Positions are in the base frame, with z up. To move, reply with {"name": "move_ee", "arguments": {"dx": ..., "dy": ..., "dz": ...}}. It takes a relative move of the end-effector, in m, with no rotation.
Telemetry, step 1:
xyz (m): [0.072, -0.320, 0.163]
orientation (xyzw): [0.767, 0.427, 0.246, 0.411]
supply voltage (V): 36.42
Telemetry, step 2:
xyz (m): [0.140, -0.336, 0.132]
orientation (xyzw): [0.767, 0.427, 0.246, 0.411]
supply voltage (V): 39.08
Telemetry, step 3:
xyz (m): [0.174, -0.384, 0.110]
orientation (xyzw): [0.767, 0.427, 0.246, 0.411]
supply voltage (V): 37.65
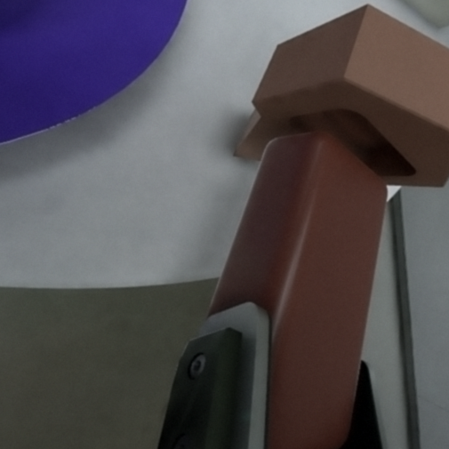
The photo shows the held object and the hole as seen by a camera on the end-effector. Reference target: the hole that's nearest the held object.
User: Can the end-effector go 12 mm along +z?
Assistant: {"name": "move_ee", "arguments": {"dx": 0.000, "dy": 0.000, "dz": 0.012}}
